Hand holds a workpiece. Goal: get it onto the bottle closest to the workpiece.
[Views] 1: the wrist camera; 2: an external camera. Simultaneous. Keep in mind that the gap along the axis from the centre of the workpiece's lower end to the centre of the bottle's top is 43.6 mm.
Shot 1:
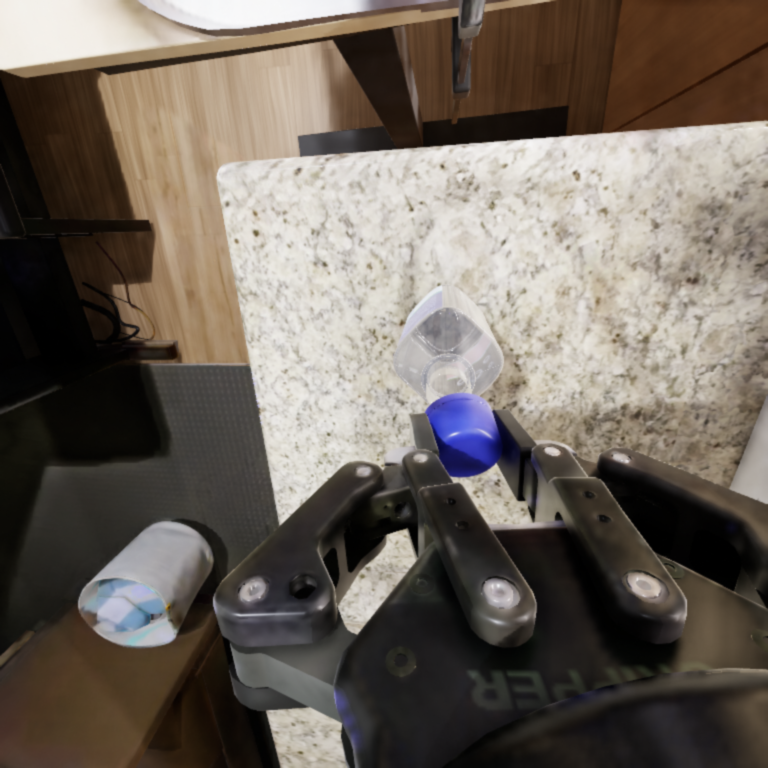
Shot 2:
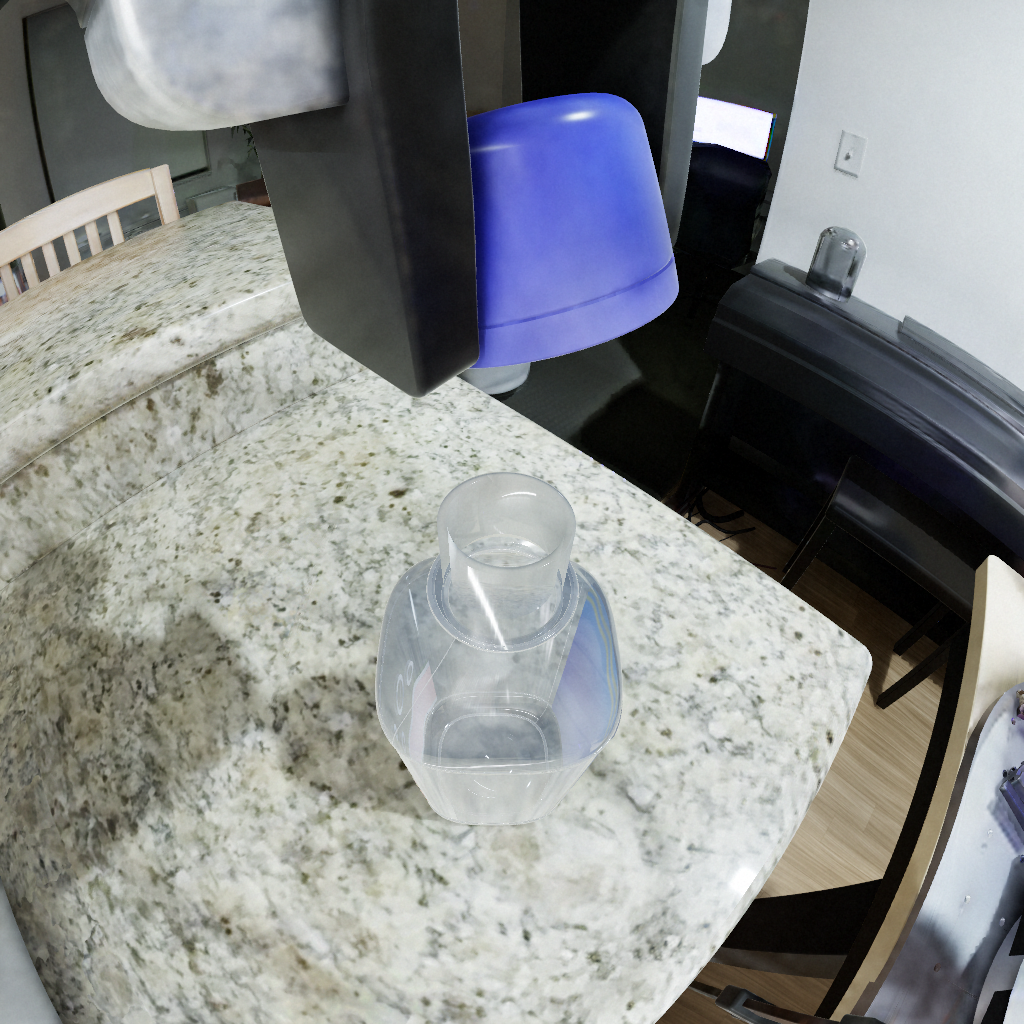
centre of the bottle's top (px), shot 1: (448, 393)
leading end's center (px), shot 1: (456, 418)
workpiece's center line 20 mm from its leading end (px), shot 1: (465, 453)
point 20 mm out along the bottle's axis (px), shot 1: (449, 408)
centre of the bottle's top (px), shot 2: (506, 518)
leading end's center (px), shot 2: (546, 307)
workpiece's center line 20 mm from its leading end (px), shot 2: (495, 140)
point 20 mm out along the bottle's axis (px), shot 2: (511, 431)
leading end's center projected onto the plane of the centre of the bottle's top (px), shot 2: (523, 547)
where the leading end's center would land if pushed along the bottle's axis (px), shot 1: (453, 382)
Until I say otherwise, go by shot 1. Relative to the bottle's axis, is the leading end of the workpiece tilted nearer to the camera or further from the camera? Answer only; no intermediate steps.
nearer
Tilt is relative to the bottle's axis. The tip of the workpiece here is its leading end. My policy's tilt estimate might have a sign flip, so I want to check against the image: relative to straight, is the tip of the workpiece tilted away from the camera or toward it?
The tip is tilted toward the camera.
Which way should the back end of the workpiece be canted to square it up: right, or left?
It should be canted left.
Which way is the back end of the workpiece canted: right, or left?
It's canted right.
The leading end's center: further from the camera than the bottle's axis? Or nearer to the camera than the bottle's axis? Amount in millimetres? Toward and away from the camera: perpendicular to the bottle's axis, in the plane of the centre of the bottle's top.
nearer, 6.4 mm
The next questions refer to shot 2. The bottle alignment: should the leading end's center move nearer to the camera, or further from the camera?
further
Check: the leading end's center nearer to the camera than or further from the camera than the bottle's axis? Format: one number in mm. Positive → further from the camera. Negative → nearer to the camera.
-6.3
